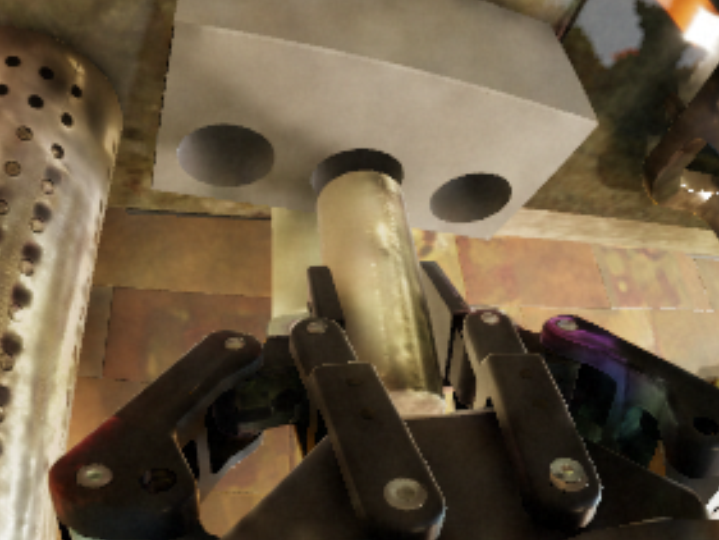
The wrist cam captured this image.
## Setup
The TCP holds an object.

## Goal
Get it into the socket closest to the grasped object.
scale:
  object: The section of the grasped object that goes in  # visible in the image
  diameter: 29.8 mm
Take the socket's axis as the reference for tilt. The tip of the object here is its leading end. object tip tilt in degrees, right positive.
-2.5
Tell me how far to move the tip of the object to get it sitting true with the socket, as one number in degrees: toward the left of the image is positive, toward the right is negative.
-2.5°
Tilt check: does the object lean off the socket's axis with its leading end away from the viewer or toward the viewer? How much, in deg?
10.4 degrees away
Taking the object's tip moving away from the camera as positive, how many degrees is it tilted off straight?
10.4°
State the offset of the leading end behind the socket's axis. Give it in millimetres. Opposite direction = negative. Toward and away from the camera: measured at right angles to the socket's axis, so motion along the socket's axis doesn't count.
4
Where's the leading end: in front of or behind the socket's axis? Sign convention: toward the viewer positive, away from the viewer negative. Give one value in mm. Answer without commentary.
-4
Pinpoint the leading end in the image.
(359, 202)
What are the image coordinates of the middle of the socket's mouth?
(357, 179)
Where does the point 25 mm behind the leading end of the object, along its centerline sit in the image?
(369, 258)
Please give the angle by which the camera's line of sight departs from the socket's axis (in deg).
52.5
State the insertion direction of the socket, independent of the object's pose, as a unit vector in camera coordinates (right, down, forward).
[0.03, -0.84, 0.54]
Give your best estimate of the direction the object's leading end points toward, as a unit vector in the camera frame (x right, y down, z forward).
[0.03, -0.72, 0.69]
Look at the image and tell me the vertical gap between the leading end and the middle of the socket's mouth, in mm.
7
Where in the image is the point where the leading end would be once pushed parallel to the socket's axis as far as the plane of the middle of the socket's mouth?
(358, 186)
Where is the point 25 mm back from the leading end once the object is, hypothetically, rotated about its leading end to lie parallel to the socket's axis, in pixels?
(366, 267)
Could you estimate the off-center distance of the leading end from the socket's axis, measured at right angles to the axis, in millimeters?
4
